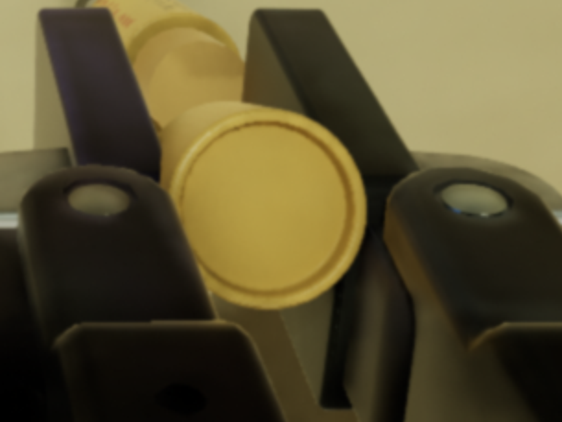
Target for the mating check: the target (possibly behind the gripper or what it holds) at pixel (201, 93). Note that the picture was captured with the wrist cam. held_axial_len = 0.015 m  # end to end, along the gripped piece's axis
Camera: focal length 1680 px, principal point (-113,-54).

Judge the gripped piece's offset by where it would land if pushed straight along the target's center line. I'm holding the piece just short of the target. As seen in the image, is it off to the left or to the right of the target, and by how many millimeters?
To the left, 6 mm

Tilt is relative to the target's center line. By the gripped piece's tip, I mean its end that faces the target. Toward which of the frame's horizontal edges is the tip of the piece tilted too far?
Toward the bottom edge

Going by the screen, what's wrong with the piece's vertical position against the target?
It's low

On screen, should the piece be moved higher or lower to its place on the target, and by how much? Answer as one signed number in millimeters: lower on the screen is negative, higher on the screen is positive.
+2 mm

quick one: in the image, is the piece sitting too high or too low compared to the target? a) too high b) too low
b
